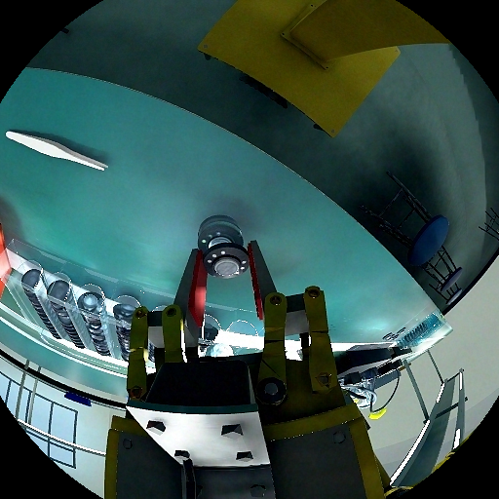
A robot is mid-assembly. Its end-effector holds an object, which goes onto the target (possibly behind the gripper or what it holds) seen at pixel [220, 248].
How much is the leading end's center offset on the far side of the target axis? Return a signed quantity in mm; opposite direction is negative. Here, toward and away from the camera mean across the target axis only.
7.7
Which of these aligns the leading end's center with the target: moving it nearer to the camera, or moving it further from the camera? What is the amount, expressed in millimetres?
7.7 mm nearer
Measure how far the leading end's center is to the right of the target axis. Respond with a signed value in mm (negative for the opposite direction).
3.8
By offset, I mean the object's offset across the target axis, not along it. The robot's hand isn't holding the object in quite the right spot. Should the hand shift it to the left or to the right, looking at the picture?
It should shift it to the left.
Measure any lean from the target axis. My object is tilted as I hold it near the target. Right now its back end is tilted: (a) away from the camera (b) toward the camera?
a
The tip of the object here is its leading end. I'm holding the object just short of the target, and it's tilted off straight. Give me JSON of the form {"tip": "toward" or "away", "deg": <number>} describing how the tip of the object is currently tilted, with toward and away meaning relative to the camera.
{"tip": "toward", "deg": 5}
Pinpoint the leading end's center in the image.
(226, 259)
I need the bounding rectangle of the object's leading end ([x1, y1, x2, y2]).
[202, 241, 249, 273]
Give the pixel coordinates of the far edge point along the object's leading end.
(226, 273)
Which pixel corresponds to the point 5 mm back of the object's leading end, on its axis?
(226, 263)
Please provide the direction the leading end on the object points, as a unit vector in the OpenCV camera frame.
[-0.13, -0.70, 0.70]
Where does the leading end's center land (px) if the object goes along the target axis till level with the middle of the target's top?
(225, 255)
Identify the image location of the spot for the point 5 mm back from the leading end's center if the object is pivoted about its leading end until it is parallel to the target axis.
(226, 263)
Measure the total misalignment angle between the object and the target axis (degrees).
5
